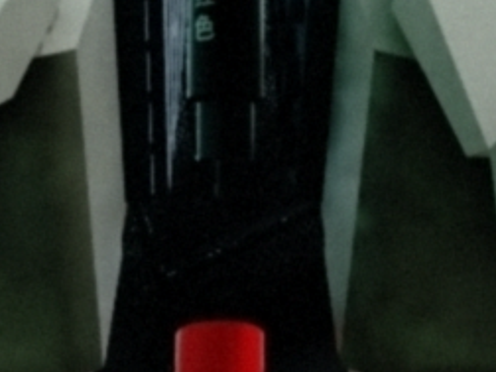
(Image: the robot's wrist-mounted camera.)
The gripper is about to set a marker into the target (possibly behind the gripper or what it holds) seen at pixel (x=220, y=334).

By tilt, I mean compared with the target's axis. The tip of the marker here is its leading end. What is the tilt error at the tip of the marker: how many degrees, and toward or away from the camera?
24° away from the camera
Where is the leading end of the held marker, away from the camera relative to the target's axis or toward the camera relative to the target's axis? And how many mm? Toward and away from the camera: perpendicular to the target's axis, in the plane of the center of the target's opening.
Toward, 6.0 mm
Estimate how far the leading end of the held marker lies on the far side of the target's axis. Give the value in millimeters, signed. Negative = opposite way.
-6.0
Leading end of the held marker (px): (224, 201)
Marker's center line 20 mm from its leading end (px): (225, 29)
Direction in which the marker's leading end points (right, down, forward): [0.00, 0.96, -0.27]
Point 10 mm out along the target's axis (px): (221, 246)
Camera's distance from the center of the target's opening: 9.6 cm
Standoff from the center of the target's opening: 12.9 mm
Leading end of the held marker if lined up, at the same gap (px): (222, 222)
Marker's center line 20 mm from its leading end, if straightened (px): (227, 56)
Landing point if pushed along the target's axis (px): (222, 317)
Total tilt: 24°
